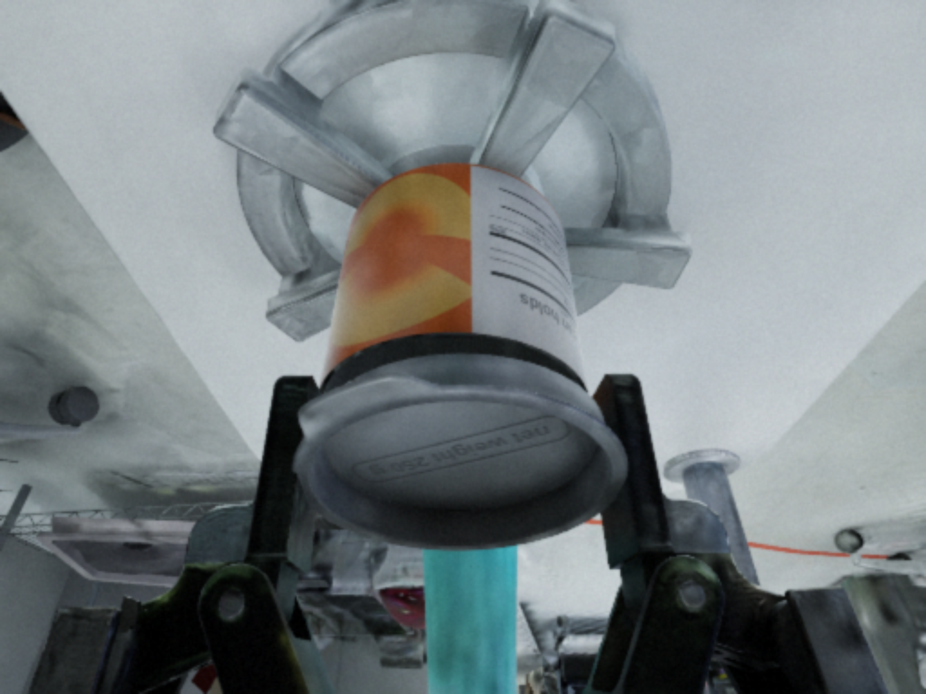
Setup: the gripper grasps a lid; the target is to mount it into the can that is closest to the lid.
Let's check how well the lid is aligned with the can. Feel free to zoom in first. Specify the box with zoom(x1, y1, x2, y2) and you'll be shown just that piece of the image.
zoom(290, 160, 780, 650)
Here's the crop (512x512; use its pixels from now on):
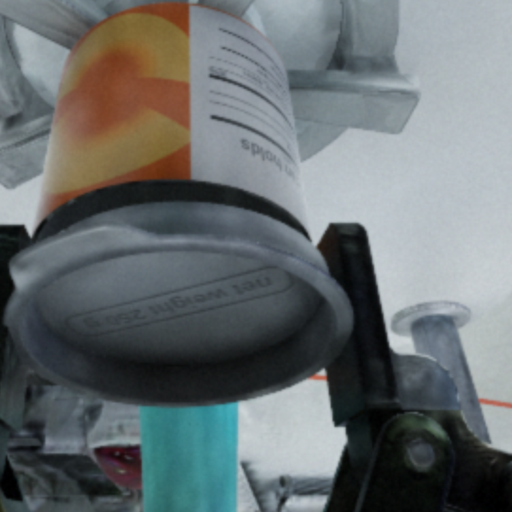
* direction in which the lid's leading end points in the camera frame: [-0.01, -0.76, 0.66]
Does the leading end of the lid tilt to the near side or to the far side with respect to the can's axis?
far side
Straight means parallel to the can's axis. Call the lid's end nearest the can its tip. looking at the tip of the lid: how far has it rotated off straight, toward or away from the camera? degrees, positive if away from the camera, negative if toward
+4°
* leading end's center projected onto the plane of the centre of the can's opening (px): [178, 239]
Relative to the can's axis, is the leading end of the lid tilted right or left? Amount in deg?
left, 1°
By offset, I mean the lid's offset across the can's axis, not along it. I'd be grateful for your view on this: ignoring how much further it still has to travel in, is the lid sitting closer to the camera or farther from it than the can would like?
closer
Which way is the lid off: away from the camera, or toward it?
toward
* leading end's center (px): [178, 298]
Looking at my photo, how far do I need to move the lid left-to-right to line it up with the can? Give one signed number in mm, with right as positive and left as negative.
-1 mm
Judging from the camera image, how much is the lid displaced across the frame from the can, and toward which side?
1 mm toward the right
